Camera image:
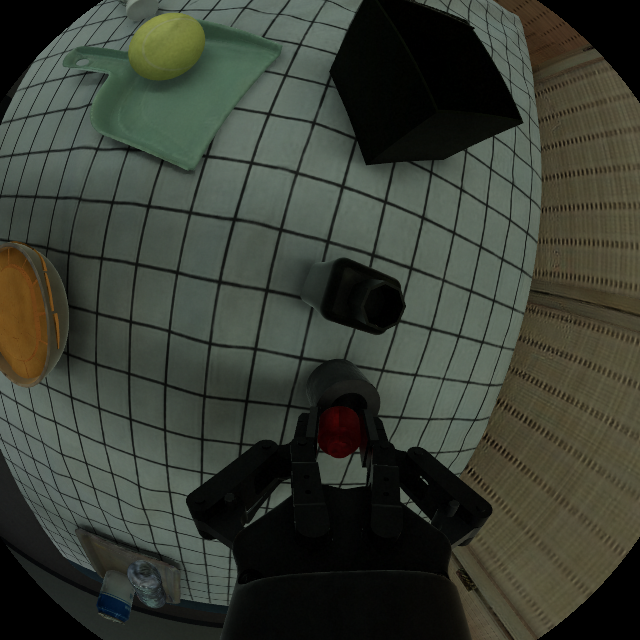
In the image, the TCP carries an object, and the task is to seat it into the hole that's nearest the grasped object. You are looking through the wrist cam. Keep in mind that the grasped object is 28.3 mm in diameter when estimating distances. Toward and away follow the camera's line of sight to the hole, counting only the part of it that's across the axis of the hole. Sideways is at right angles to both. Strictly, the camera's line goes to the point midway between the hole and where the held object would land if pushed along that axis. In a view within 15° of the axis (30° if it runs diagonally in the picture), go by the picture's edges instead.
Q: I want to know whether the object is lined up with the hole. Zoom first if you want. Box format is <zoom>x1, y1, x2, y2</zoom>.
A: <zoom>290, 360, 390, 460</zoom>
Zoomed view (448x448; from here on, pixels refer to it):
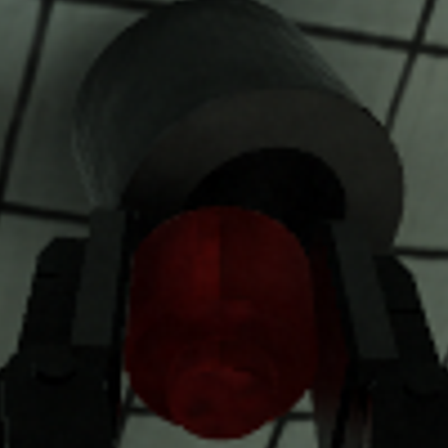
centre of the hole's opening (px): [263, 225]
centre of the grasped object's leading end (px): [219, 277]
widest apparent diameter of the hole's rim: 178 px
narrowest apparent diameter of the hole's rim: 141 px
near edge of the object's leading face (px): [183, 210]
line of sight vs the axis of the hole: 36 degrees
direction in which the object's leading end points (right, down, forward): [0.04, -0.26, 0.96]
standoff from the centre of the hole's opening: 9.9 mm
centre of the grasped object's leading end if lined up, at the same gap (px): [281, 256]
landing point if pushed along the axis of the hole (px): [203, 245]
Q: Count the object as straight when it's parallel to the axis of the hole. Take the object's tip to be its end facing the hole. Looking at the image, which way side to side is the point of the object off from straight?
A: Right
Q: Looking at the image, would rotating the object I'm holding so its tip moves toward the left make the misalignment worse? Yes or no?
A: No
